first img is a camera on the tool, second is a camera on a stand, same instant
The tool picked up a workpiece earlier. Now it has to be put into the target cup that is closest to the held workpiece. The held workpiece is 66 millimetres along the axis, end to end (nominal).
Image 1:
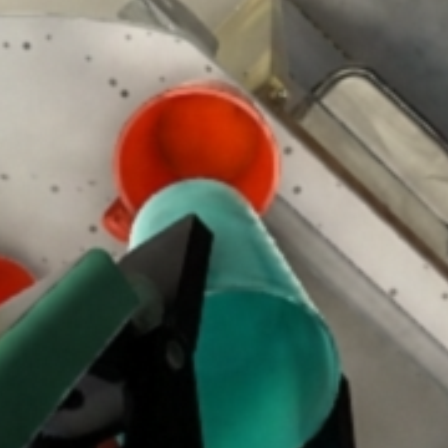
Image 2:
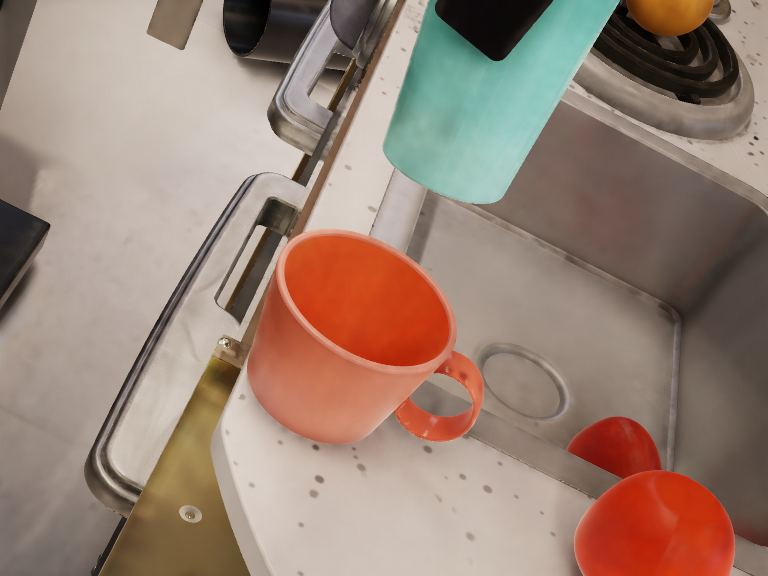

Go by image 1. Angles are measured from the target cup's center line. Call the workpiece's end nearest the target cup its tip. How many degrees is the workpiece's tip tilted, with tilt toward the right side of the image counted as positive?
-13°

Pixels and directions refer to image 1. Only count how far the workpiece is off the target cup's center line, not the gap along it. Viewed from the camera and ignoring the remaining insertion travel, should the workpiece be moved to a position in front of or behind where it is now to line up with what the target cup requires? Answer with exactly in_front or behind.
in_front

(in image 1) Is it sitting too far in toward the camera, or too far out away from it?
Too far out away from it

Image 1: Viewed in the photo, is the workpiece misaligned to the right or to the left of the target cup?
Right
